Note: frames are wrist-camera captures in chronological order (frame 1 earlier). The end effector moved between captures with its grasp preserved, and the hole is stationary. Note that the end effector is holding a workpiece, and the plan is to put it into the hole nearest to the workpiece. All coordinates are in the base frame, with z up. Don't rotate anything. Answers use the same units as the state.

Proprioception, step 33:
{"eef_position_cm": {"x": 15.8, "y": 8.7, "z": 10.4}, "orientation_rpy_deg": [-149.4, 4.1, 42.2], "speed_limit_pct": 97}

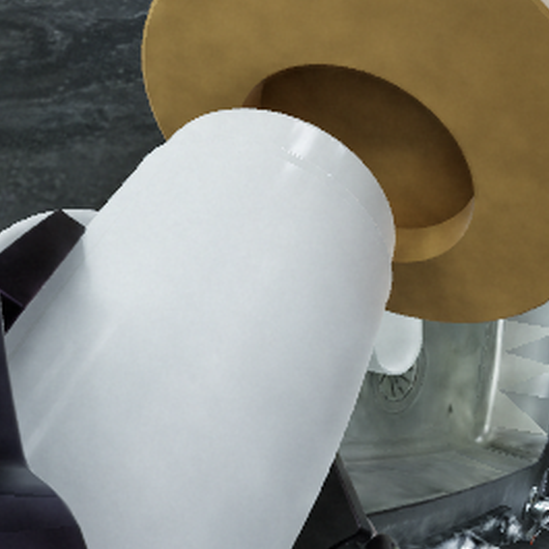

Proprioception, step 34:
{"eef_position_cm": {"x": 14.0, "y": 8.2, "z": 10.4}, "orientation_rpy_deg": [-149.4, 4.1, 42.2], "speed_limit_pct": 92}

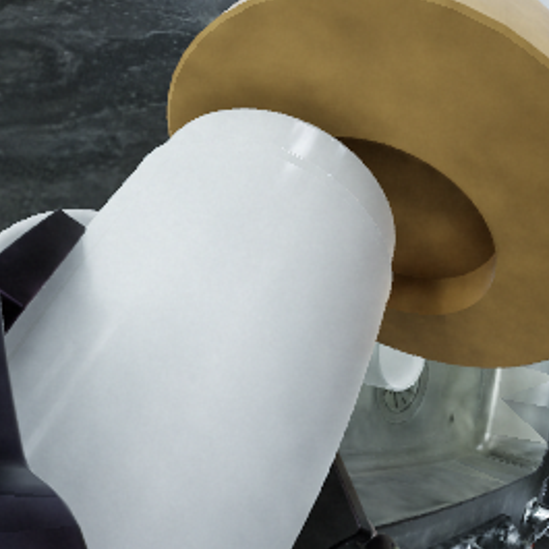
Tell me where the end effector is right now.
{"x": 14.0, "y": 8.2, "z": 10.4}
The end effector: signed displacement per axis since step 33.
{"x": -1.8, "y": -0.5, "z": 0.0}
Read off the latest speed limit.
92%
